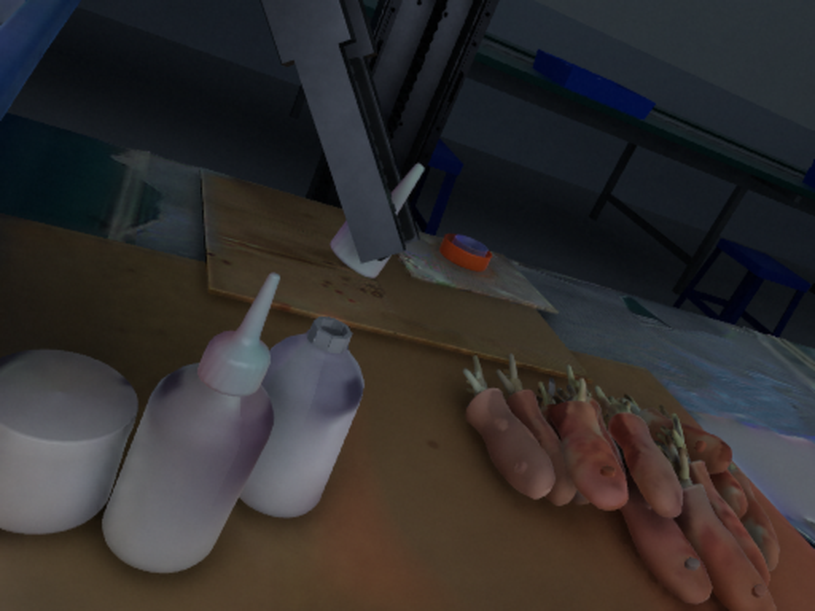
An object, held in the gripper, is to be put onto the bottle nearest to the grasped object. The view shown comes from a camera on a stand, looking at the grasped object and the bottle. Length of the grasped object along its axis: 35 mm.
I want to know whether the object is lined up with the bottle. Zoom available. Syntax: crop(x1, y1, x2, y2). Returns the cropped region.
crop(160, 60, 470, 370)
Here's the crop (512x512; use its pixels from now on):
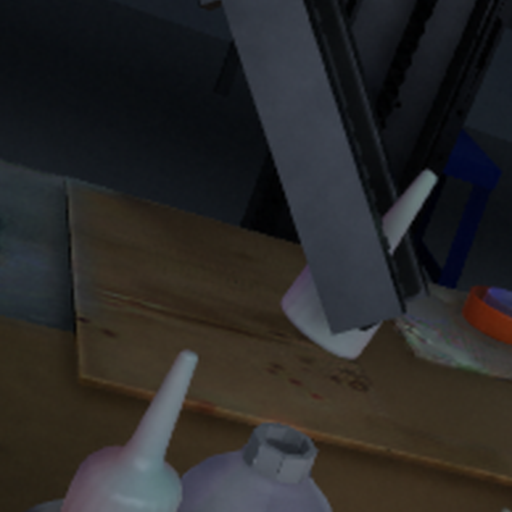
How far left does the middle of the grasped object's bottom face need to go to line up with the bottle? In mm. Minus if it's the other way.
-2.3
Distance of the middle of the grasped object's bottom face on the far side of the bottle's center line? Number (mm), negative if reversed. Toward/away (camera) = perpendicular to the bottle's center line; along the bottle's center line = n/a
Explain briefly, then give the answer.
Bottom at (318, 330), bottle at (286, 440)
Gap along the axis ≈ 24.5 mm
Pushed straight on, it lands at (270, 445)
Its miss has a component of 10.3 px towards the camera
Scale that way ≈ 2.44 px/mm
Offset = 10.3 / 2.44 = 4.2 mm
=> -4.2
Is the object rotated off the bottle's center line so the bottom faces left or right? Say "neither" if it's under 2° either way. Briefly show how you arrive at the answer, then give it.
Bottom at (318, 330)
30 mm back along its center line: (415, 196)
If it were straight, that would be at (381, 176)
The difference has a component of 39.2 px right
At about 6.02 px/mm, that's 39.2 / 6.02 = 6.5 mm
Its rear end leans asin(6.5 / 30) = 13° that way, so its bottom points left
=> Left
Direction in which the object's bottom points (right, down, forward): [-0.57, 0.72, 0.39]
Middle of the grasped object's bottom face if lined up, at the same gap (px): (333, 327)
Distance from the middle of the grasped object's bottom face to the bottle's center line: 4.8 mm
